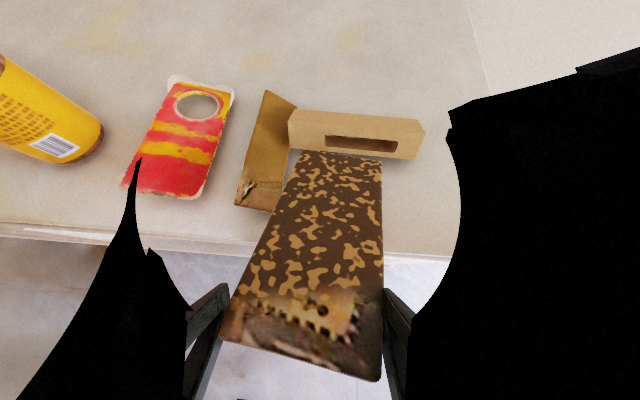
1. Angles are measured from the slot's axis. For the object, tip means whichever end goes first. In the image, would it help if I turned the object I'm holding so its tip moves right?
No
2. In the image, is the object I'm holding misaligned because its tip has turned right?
Yes
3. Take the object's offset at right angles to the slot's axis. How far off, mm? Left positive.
19 mm
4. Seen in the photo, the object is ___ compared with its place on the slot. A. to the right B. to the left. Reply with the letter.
B
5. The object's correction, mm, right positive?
19 mm
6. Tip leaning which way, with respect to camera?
Toward the camera.
